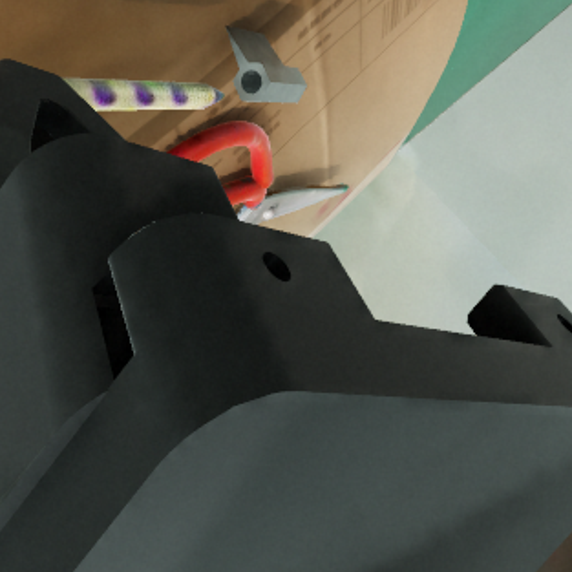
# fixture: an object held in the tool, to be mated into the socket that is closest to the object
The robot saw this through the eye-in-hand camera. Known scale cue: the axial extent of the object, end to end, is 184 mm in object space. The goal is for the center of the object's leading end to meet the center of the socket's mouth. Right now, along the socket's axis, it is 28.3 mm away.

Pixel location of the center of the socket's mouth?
[251, 81]

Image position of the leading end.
[222, 96]

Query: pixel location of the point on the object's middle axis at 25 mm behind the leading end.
[173, 95]

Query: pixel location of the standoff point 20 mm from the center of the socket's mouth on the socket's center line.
[223, 79]

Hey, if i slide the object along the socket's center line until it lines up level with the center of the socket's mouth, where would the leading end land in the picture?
[262, 97]

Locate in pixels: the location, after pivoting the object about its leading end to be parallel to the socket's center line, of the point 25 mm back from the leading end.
[178, 94]

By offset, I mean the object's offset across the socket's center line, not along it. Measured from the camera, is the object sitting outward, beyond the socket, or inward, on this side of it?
Inward

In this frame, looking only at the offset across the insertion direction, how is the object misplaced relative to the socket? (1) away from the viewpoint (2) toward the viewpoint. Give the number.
2

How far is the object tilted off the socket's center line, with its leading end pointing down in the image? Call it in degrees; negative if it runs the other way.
-1.1

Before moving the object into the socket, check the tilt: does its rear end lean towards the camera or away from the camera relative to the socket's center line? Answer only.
Away

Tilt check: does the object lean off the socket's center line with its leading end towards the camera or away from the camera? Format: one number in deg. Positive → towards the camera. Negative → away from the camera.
3.3
